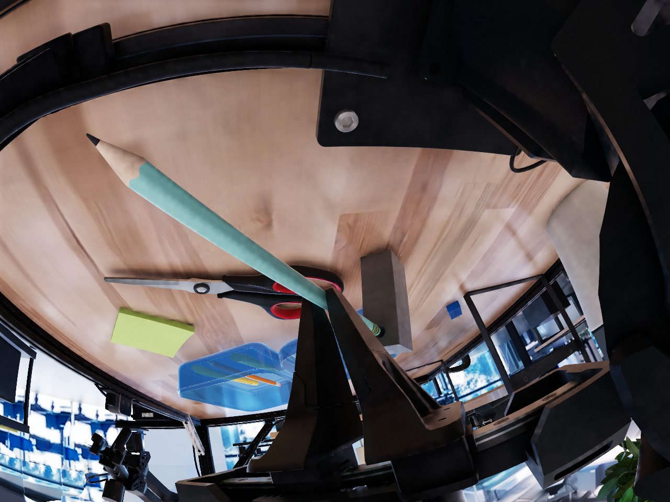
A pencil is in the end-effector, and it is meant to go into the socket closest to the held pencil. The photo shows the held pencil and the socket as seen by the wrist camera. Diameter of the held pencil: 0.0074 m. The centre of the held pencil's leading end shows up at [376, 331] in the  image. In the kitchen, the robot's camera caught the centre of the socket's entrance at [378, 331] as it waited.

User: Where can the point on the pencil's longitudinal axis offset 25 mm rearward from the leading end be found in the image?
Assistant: [365, 324]

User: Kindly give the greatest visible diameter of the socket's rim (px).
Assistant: 14

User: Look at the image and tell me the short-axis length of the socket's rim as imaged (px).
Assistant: 13

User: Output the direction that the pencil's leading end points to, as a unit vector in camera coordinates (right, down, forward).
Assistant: [0.41, 0.41, 0.81]

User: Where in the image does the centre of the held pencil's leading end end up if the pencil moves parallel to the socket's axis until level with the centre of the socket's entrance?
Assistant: [377, 331]

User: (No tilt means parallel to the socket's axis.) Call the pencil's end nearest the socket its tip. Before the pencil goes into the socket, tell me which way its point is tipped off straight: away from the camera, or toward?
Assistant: Away

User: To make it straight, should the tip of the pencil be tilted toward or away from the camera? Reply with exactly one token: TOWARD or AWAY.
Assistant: TOWARD

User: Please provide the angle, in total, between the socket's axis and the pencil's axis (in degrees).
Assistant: 6
